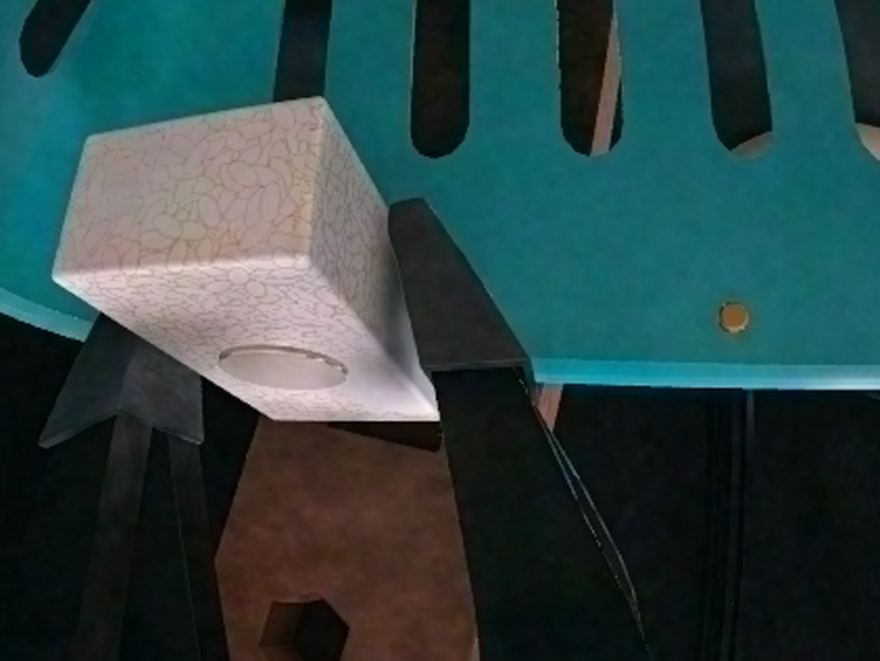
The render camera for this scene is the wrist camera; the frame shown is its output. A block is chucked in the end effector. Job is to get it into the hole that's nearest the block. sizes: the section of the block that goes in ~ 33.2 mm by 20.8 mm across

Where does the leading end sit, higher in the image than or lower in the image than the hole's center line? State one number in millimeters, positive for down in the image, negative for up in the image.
3.0
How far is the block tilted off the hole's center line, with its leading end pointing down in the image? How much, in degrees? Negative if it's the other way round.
0.2
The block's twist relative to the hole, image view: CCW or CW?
CCW
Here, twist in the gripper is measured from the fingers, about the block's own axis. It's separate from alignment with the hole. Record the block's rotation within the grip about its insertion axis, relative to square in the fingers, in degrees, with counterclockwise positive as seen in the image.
-9.4°
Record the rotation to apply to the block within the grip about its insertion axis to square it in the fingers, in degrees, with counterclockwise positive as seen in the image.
+9.4°
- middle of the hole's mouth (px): [378, 389]
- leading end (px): [359, 368]
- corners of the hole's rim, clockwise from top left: [323, 330], [464, 357], [438, 453], [295, 418]
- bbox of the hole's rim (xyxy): [295, 330, 464, 453]
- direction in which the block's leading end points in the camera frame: [0.33, 0.33, 0.88]
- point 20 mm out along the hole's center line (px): [349, 361]
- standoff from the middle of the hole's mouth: 23.8 mm
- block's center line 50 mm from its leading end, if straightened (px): [244, 255]
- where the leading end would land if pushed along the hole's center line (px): [392, 400]
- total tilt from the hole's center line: 0.3 degrees
